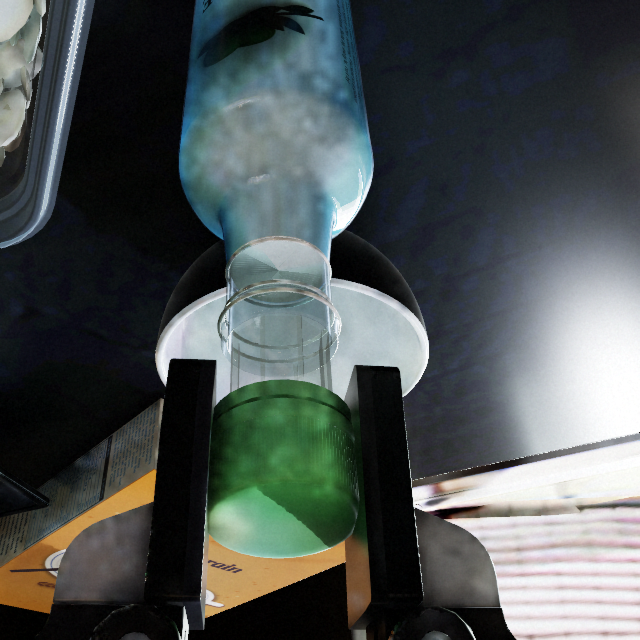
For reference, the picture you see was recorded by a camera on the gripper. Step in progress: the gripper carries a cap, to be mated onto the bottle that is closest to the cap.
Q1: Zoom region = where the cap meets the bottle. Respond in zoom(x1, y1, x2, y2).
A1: zoom(140, 320, 450, 630)
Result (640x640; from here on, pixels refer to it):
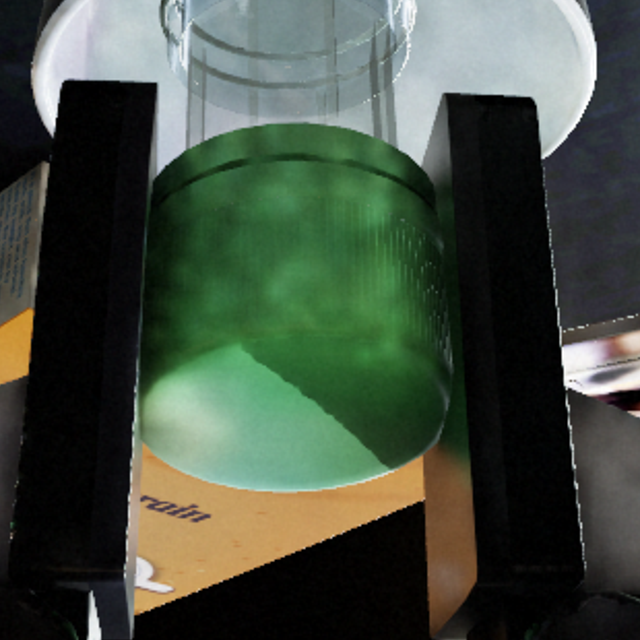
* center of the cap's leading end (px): [291, 217]
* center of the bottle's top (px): [291, 172]
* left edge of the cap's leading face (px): [140, 221]
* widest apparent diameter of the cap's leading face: 298 px
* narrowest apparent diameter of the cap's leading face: 181 px
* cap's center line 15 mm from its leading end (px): [293, 376]
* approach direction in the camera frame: [-0.05, -0.79, 0.61]
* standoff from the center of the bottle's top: 0.0099 m
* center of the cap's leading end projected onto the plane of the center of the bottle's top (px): [289, 117]
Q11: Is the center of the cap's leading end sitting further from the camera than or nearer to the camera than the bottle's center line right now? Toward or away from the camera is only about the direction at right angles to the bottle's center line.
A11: nearer
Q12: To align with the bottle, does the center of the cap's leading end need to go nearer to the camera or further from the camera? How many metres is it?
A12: further, 0.0094 m
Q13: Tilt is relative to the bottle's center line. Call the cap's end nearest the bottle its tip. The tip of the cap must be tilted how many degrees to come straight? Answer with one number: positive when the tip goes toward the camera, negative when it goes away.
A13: +7.7°
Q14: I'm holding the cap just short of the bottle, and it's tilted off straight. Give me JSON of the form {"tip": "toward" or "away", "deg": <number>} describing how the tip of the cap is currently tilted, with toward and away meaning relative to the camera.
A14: {"tip": "away", "deg": 7.7}
